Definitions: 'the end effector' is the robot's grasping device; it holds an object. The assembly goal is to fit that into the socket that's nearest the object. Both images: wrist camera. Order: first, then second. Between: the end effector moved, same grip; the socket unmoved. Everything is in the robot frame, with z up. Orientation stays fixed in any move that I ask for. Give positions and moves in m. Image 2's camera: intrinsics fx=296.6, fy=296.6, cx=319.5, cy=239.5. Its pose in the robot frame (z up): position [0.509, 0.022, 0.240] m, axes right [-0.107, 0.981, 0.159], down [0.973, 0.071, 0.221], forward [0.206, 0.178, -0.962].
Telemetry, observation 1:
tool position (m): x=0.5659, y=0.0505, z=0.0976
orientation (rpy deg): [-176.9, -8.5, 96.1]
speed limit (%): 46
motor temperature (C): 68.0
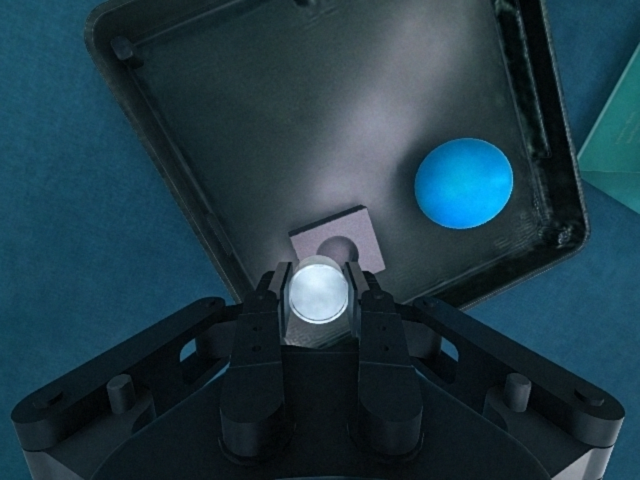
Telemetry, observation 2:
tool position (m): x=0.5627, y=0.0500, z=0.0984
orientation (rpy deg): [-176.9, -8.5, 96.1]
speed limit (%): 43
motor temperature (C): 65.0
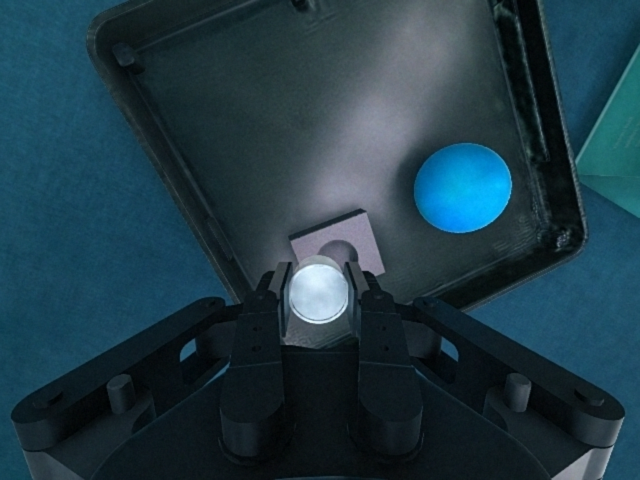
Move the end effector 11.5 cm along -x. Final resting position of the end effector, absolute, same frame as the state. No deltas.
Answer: x=0.4477, y=0.0500, z=0.0984

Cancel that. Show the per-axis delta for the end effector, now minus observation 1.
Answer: x=-0.0032, y=-0.0005, z=0.0008
